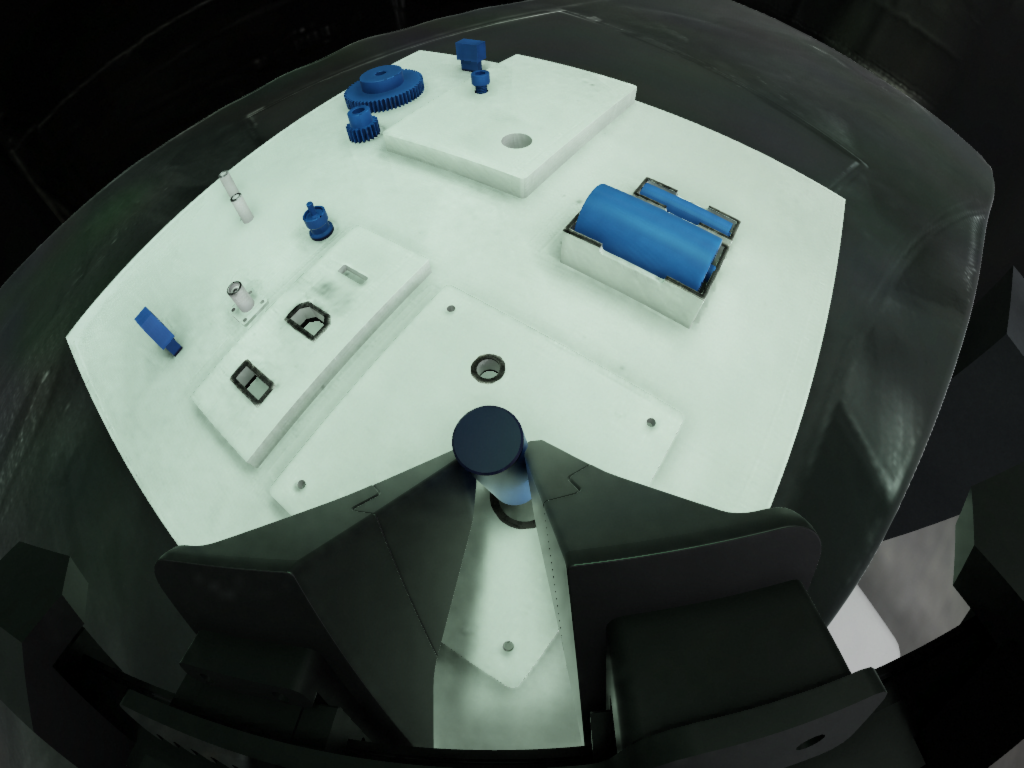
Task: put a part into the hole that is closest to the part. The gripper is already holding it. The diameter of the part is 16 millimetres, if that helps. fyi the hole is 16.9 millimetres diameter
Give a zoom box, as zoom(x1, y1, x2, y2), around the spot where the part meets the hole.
zoom(430, 340, 610, 520)
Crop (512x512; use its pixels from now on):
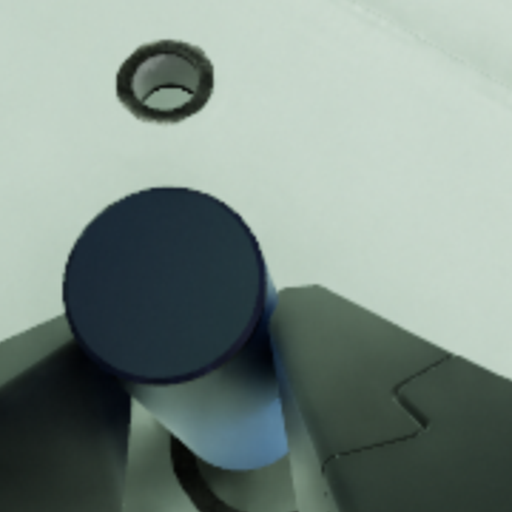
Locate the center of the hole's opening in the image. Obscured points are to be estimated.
(269, 443)
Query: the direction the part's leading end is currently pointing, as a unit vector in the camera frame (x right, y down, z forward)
[0.13, 0.39, 0.91]
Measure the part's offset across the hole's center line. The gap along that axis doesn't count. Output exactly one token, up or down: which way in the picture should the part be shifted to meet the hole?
down
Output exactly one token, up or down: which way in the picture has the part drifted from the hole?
up
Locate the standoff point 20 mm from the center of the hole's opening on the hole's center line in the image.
(269, 398)
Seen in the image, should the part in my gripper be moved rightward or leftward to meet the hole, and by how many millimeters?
Rightward, 3.0 mm
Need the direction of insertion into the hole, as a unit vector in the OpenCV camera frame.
[0.02, 0.46, 0.89]
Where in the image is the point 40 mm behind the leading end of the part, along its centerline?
(182, 312)
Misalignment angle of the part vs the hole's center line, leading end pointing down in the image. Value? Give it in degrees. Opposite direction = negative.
-4
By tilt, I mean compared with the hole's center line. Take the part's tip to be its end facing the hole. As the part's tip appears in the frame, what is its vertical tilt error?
Tip tilted up
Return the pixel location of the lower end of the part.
(242, 401)
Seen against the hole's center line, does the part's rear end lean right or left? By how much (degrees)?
left, 6°
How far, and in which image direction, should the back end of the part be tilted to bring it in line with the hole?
6° to the right
